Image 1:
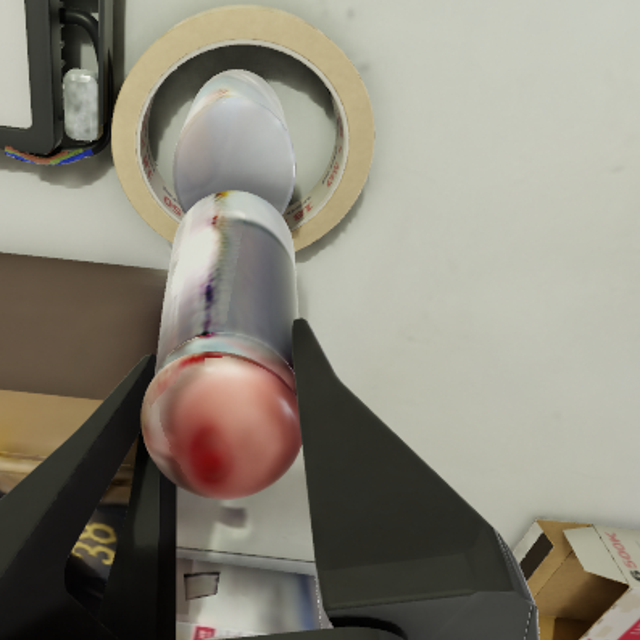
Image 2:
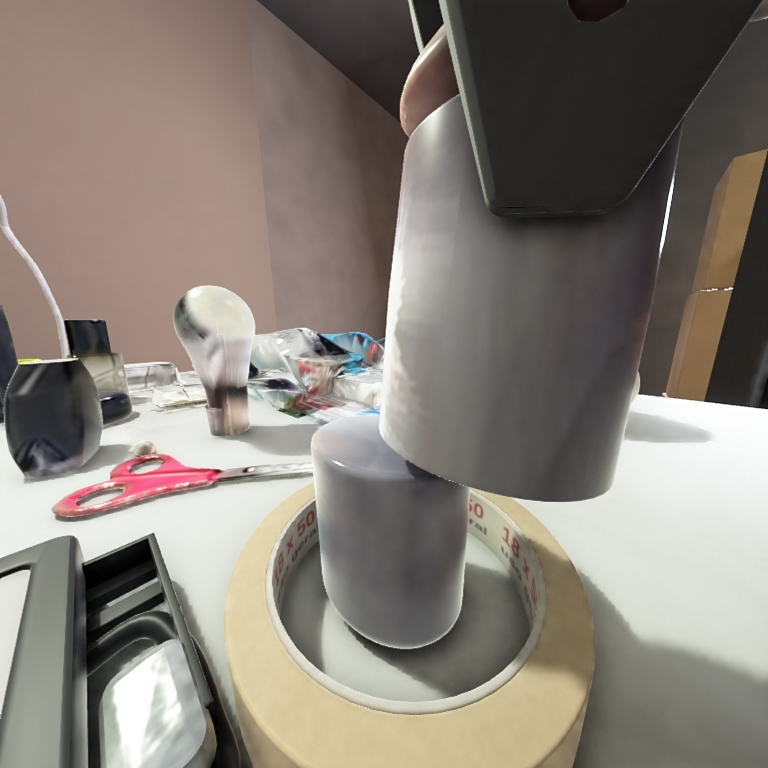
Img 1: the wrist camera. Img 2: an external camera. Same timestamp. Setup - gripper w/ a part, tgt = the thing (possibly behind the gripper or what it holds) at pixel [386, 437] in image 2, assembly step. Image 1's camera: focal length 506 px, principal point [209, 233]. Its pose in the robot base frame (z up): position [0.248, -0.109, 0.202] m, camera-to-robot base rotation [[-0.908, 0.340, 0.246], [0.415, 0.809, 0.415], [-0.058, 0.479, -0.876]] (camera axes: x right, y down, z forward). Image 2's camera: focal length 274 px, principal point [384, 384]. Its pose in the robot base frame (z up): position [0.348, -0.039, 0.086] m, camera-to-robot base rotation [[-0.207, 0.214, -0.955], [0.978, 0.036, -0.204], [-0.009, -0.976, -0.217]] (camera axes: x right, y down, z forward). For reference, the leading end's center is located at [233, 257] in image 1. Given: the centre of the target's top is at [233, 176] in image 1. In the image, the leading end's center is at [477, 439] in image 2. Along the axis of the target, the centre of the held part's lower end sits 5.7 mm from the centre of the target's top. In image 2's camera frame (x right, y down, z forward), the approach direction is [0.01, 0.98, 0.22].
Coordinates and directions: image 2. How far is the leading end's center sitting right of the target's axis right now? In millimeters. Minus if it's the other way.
23.5
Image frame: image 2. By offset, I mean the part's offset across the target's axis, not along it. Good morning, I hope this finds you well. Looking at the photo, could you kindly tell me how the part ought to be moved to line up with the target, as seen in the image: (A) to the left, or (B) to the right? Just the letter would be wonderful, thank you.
A
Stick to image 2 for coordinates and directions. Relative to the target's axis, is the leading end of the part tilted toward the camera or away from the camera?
Away
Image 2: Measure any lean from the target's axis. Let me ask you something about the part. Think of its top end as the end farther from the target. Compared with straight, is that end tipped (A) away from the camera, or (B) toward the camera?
B
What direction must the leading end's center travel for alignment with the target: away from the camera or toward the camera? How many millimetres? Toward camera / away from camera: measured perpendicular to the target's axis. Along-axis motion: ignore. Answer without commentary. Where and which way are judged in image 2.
Away, 11.5 mm
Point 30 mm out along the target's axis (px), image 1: [231, 220]
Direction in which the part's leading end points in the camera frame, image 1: [0.06, -0.54, 0.84]
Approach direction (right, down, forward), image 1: [0.06, -0.48, 0.88]
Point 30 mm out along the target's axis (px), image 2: [385, 333]
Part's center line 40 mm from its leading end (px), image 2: [503, 254]
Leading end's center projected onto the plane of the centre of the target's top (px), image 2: [476, 462]
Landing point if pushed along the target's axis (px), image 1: [233, 248]
